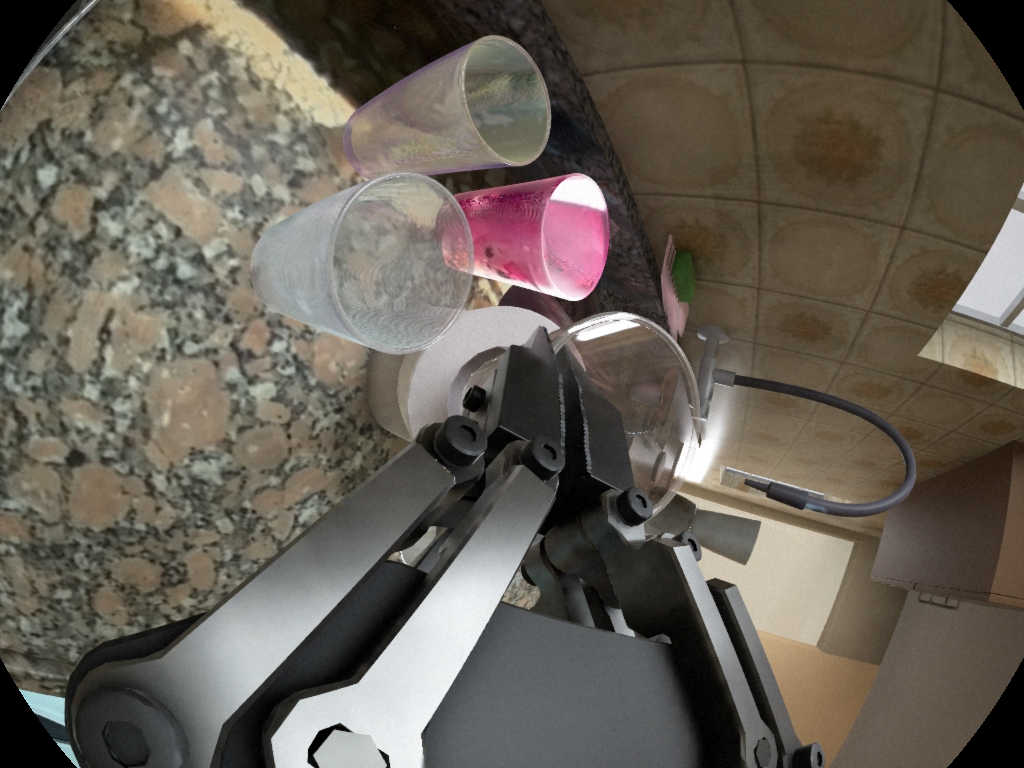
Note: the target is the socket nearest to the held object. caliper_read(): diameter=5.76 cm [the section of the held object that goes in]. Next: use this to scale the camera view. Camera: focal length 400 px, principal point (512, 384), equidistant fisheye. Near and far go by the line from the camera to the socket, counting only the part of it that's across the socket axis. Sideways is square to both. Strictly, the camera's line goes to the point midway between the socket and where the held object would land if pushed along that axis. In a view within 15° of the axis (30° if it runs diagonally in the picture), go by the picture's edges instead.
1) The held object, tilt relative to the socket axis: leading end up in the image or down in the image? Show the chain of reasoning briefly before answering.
Leading end at (508, 407)
50 mm back along its center line: (556, 415)
If it were straight, that would be at (552, 431)
The difference has a component of 16.0 px up in the image
At about 2.65 px/mm, that's 16.0 / 2.65 = 6.0 mm
Its rear end leans asin(6.0 / 50) = 7° that way, so its leading end points down in the image
Answer: Down

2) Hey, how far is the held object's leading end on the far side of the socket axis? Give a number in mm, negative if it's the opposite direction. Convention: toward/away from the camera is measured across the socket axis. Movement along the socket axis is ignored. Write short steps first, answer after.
Leading end at (508, 407), socket at (505, 404)
Gap along the axis ≈ 4.4 mm
Pushed straight in, it lands at (505, 406)
Its miss has a component of 0.7 px farther from the camera
Scale that way ≈ 1.86 px/mm
Offset = 0.7 / 1.86 = 0.4 mm
Answer: 0.4
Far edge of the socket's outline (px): (551, 428)
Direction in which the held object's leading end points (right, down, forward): [-0.38, 0.00, 0.93]
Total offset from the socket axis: 0.7 mm
